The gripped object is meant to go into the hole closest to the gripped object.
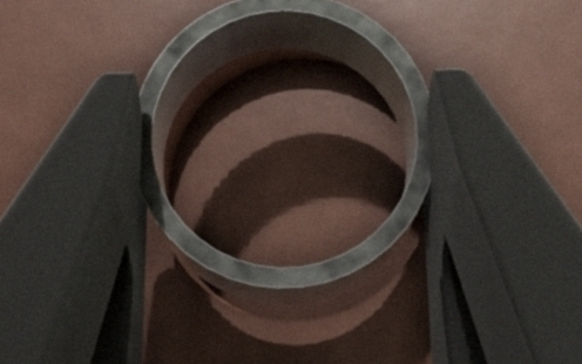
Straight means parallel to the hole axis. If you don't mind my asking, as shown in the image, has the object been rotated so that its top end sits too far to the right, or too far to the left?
Its top end sits 6° too far to the right.
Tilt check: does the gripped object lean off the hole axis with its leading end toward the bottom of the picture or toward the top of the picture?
Down
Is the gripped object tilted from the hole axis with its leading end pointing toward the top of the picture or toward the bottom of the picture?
Down
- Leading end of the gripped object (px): [285, 163]
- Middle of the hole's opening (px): [293, 178]
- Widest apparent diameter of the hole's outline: 281 px
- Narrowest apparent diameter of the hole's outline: 273 px
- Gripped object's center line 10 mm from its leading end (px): [284, 137]
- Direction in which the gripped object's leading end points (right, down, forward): [-0.01, 0.31, 0.95]
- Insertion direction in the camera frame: [0.10, 0.24, 0.97]
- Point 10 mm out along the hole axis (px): [282, 162]
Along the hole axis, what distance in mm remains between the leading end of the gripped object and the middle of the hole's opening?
Can't tell exactly from nearly end-on: roughly 0 to 12 mm. A look from the side would help.
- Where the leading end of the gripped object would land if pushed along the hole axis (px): [294, 176]
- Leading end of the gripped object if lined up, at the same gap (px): [283, 165]
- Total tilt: 8°
